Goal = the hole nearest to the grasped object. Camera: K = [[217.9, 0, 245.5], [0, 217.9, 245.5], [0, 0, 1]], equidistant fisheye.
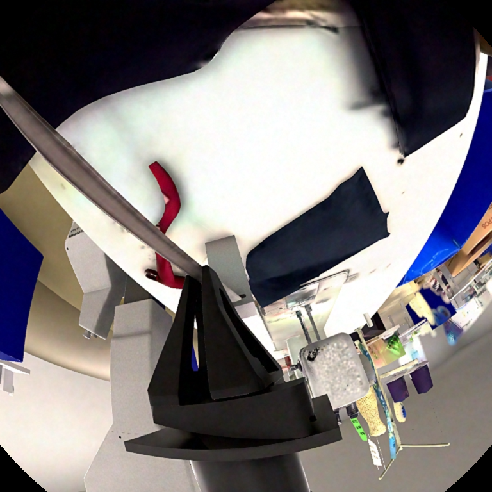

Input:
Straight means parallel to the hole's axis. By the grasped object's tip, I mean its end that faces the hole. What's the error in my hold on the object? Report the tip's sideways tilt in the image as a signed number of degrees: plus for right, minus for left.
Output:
12.2°
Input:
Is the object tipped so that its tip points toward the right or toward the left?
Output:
Its tip points toward the right.
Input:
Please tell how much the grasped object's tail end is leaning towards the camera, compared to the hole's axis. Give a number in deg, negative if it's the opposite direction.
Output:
7.9
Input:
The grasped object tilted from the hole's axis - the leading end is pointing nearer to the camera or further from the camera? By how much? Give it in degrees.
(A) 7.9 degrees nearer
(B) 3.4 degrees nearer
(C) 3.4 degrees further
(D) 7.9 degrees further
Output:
D
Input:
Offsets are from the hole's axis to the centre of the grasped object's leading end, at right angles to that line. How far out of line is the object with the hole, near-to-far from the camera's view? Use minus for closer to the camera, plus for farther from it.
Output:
-8.4 mm
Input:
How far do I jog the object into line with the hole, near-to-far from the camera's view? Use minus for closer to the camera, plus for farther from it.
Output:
+8.4 mm
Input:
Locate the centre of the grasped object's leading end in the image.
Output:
[236, 300]
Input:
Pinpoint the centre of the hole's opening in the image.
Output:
[239, 296]
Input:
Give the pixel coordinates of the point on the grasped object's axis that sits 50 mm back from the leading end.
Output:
[214, 284]
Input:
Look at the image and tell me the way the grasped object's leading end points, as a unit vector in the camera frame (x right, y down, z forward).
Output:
[0.28, 0.45, 0.85]
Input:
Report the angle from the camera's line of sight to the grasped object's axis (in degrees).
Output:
22.8 degrees
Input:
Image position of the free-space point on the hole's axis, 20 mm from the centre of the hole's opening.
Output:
[236, 287]
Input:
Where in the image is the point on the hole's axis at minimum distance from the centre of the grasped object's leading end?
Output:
[237, 291]
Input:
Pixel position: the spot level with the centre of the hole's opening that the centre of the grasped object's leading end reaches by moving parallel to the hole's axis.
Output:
[238, 305]
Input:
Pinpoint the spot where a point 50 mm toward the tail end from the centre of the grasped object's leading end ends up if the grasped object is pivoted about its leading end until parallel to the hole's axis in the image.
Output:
[224, 271]
